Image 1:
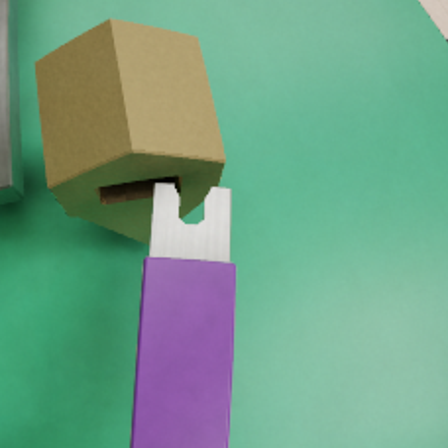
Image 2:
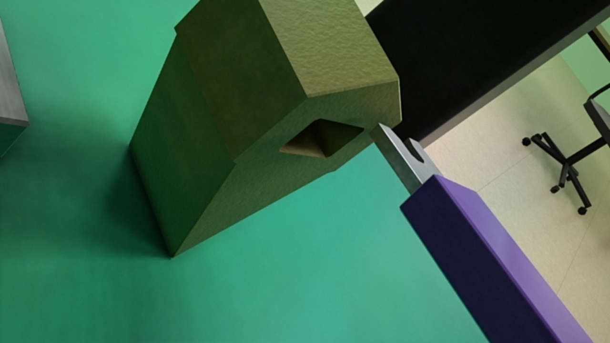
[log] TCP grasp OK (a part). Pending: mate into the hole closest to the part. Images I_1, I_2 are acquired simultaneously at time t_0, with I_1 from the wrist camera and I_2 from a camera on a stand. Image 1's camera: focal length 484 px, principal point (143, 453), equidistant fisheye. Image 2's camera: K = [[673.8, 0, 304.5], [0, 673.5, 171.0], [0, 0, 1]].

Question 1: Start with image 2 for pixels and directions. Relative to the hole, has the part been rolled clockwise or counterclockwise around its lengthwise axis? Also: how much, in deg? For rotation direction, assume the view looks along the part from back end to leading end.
1 degree clockwise
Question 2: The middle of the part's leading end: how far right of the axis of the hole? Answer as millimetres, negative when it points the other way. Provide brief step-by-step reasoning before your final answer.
Leading end at (393, 137), hole at (323, 139)
Gap along the axis ≈ 5.8 mm
Pushed straight in, it lands at (383, 119)
Its miss has a component of 62.6 px right
Scale that way ≈ 3.99 px/mm
Offset = 62.6 / 3.99 = 15.7 mm
Final answer: 15.7
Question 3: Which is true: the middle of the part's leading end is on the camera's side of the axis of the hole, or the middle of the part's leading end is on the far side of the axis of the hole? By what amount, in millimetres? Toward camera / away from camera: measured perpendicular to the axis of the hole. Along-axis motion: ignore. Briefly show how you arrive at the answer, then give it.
Image 2: leading end at (393, 137), hole at (323, 139)
Image 1: leading end at (192, 188), hole at (139, 190)
Let g be the gap along the axis, d the offset away from image 2's camera, and s the offset to the right in image 2
s ≈ 15.7 mm
In image 2 it looks 7.6 mm out along the axis: 0.92 g + 0.39 d - 0.02 s = 7.6
In image 1 it looks 12.4 mm across the axis (right is positive): 0.91 d + 0.41 s = 12.4
Solving: g = 5.8 mm, d = 6.6 mm
Final answer: 6.6 mm to the far side
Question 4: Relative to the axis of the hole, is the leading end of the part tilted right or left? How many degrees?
5 degrees left
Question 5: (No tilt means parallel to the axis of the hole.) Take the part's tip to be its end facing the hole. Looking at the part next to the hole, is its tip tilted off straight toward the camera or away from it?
Its tip is tilted off away from the camera.
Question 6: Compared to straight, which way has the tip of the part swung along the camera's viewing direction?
Away from the camera
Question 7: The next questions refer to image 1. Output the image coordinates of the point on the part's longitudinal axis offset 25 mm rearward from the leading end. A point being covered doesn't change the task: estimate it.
(188, 283)
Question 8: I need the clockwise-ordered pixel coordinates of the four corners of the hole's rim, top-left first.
(94, 188), (182, 175), (181, 193), (101, 205)
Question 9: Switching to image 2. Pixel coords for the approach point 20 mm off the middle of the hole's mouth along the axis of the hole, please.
(358, 208)
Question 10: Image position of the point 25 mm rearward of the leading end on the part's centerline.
(446, 210)
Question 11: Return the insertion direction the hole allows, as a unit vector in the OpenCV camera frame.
[-0.41, -0.84, 0.36]
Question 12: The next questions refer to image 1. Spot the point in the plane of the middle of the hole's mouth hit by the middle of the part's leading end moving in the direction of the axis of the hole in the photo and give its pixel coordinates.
(188, 167)
